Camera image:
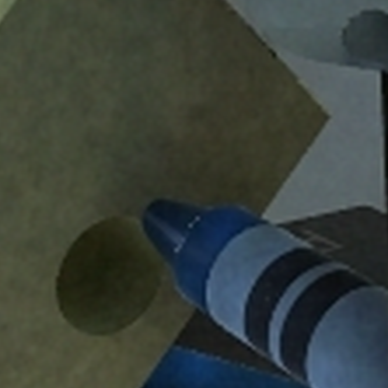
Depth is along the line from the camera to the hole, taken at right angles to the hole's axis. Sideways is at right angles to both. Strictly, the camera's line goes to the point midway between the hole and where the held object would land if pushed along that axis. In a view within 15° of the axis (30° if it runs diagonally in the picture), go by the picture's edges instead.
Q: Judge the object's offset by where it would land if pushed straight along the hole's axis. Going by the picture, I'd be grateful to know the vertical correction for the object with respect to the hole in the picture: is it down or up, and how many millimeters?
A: Down, 5.9 mm
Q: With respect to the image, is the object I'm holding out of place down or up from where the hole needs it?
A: up
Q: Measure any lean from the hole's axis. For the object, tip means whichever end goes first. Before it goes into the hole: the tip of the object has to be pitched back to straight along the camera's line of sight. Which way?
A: Away from the lens
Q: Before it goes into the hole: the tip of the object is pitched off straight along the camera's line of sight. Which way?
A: Toward the lens
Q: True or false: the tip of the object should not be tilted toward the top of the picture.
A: True
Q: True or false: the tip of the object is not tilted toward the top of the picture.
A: False
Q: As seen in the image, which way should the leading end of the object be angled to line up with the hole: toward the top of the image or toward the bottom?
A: bottom
